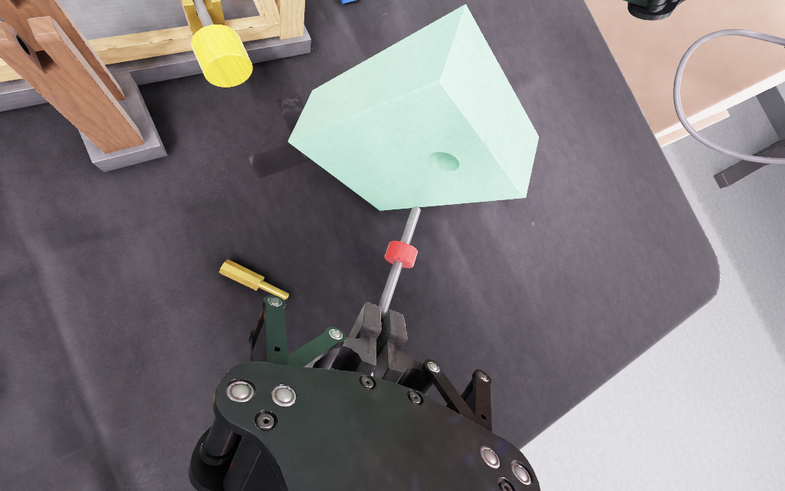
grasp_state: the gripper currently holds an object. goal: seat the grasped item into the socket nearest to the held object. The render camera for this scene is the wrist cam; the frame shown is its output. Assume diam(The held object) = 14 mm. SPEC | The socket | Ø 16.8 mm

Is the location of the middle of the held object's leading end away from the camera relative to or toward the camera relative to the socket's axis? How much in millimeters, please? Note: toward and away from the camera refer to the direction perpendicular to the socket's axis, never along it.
Toward, 4.9 mm
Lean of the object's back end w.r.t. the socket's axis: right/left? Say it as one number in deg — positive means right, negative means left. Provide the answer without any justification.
-1
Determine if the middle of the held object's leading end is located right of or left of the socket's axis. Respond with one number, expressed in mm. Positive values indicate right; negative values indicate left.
-5.9
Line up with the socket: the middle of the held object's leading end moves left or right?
Right
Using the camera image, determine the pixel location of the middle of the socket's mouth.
(443, 161)
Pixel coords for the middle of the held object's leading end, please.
(417, 207)
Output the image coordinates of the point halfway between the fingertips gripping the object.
(376, 321)
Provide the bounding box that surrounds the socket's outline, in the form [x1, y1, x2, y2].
[428, 151, 459, 171]
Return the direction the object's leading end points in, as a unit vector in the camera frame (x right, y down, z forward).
[0.32, -0.91, 0.28]
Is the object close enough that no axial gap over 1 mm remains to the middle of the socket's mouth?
No
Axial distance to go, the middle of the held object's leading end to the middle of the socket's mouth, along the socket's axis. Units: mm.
31.8 mm
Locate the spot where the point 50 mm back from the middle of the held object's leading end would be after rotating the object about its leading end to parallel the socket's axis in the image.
(385, 306)
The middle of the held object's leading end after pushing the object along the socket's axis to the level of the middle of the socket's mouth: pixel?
(434, 153)
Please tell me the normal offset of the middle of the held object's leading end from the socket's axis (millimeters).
7.7 mm
